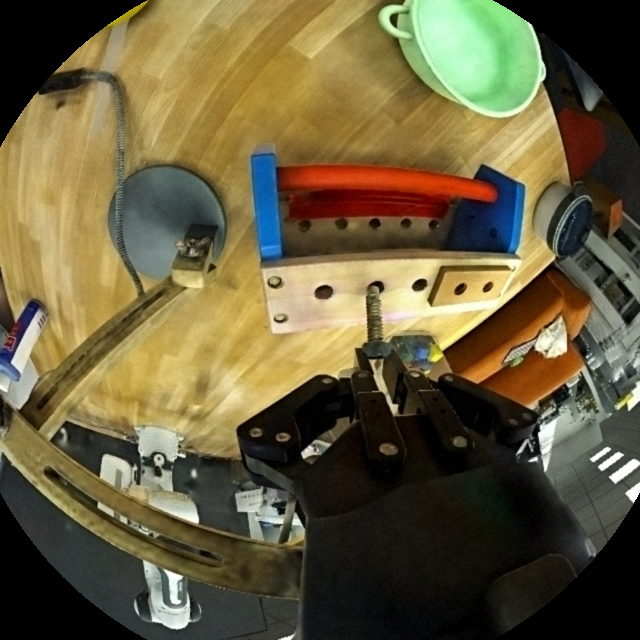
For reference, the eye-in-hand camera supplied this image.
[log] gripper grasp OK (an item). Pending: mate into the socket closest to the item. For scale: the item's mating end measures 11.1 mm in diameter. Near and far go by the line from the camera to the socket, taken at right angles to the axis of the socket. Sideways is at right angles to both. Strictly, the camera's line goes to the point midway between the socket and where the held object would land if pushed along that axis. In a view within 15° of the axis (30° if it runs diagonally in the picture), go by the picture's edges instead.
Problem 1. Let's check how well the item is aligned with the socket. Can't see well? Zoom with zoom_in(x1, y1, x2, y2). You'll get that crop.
zoom_in(330, 240, 440, 350)
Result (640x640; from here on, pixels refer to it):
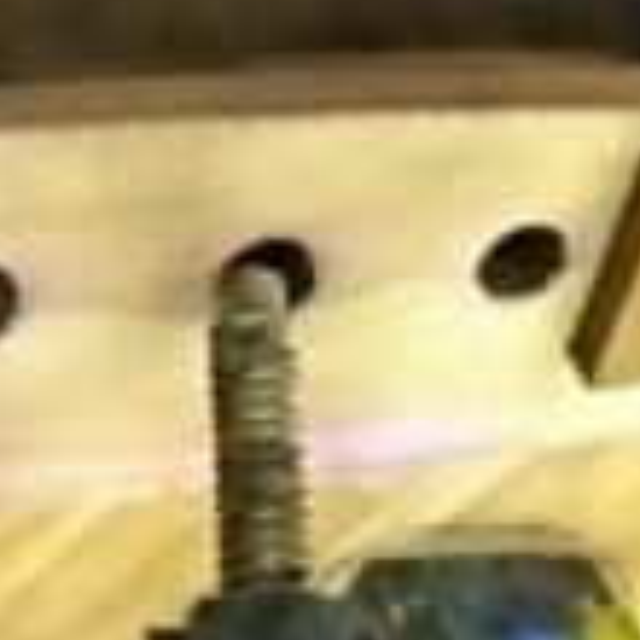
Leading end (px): (249, 278)
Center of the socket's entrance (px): (265, 280)
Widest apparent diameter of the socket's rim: 105 px
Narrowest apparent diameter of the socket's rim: 73 px
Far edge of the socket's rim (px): (280, 313)
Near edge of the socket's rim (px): (249, 246)
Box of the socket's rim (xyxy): [215, 240, 315, 320]
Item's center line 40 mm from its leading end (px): (264, 592)
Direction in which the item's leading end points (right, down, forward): [0.02, -0.95, 0.30]
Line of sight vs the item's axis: 65.4°
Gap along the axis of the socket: 7.8 mm
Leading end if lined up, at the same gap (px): (284, 320)
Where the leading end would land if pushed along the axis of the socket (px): (231, 238)
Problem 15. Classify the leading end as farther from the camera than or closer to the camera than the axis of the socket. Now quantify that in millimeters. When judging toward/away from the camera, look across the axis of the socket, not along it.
Closer, 9.9 mm
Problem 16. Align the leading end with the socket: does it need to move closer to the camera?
No
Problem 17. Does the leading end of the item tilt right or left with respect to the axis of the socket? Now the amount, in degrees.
Right, 20.0°
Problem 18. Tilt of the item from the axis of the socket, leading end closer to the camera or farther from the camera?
Closer
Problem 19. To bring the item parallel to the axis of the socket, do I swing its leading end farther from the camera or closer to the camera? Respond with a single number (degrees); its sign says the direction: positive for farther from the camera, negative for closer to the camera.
17.4
